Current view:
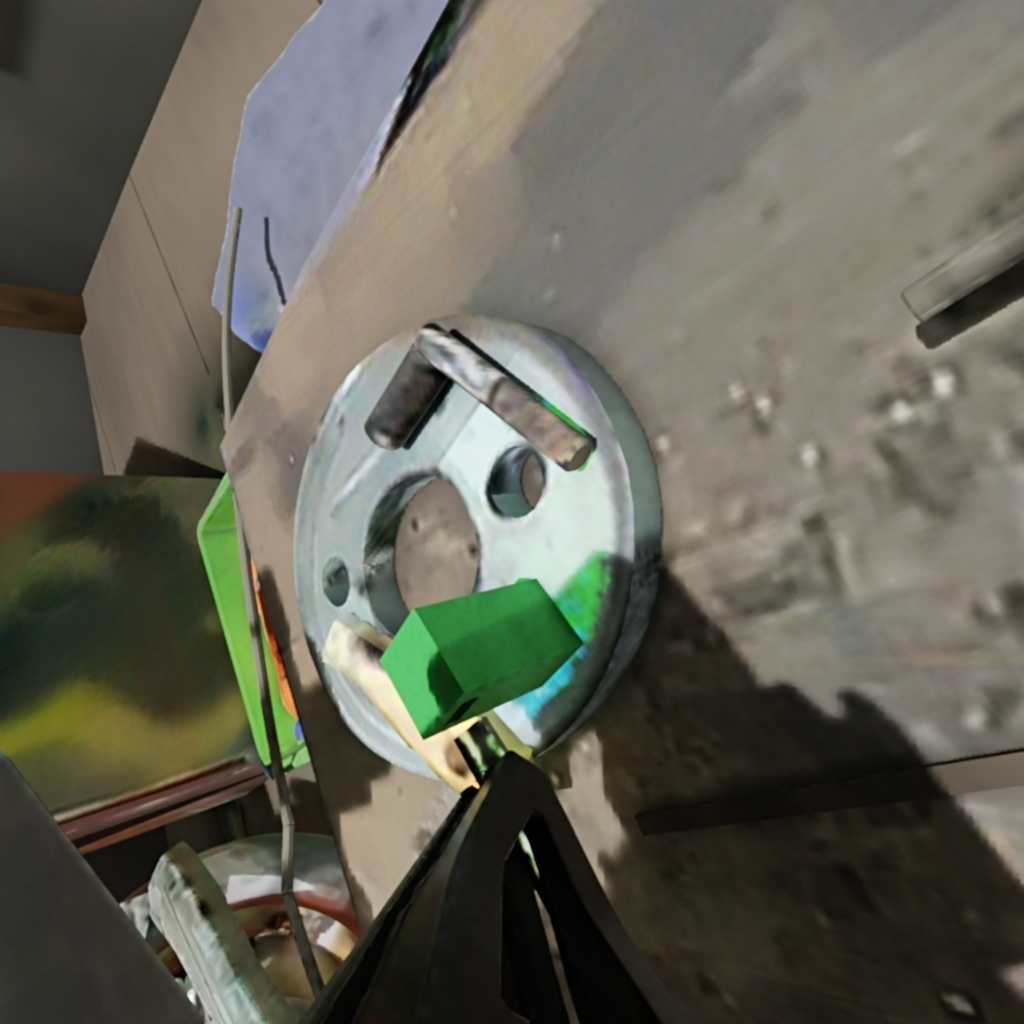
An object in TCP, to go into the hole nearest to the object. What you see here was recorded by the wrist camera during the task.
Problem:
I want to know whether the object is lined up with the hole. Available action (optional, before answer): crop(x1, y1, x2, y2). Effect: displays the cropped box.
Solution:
crop(410, 670, 510, 770)
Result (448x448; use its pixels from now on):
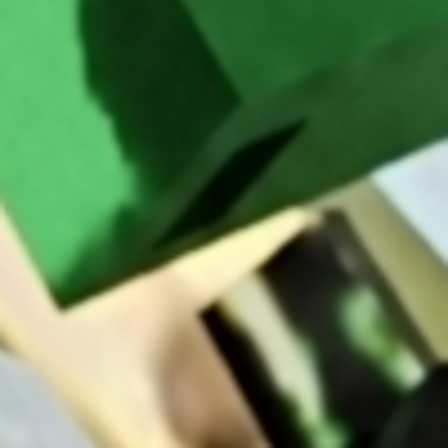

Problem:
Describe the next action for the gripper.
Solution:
Twist the object 27.7 degrees counterclockwise, as seen from its back end. Then guide it straight in.
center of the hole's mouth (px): (228, 186)
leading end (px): (268, 258)
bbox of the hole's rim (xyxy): [145, 115, 313, 255]
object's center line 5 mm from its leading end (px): (315, 337)
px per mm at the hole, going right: 18.2
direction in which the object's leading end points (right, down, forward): [-0.55, -0.72, 0.43]
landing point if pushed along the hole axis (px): (227, 189)
